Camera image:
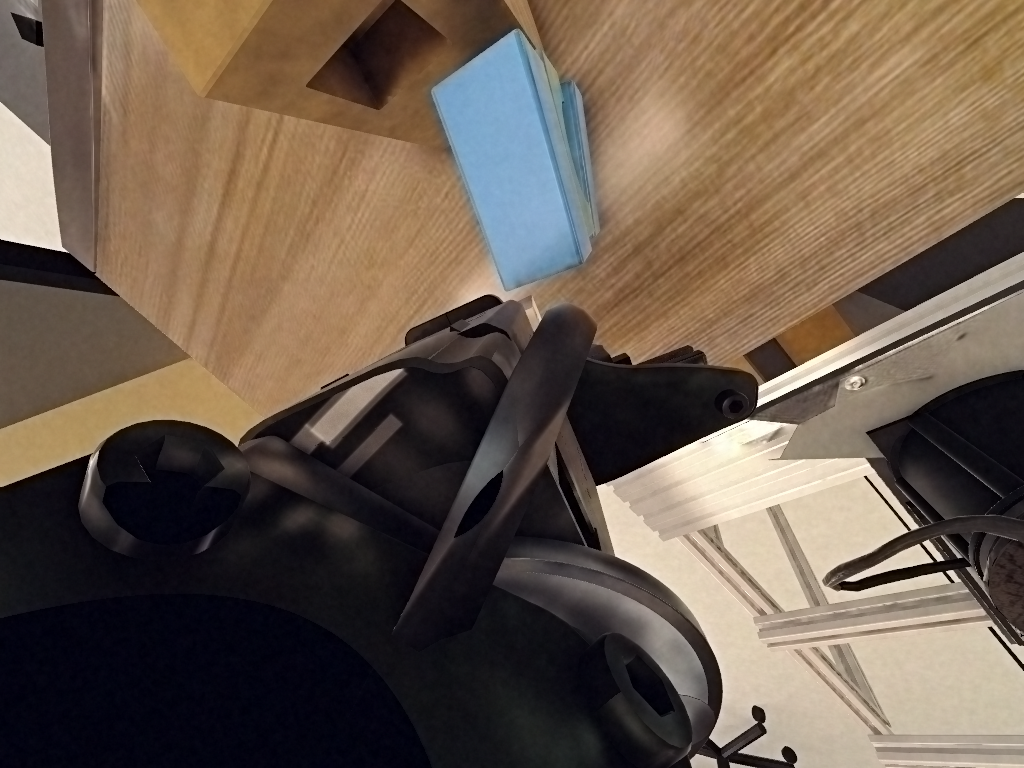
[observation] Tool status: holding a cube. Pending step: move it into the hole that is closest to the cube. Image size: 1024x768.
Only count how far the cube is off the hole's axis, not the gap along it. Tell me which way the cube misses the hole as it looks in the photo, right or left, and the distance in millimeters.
Left, 2.8 millimeters

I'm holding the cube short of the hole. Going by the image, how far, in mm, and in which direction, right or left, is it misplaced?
2.8 mm, left

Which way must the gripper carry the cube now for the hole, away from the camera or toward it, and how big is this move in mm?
Away from the camera, 2.1 mm.
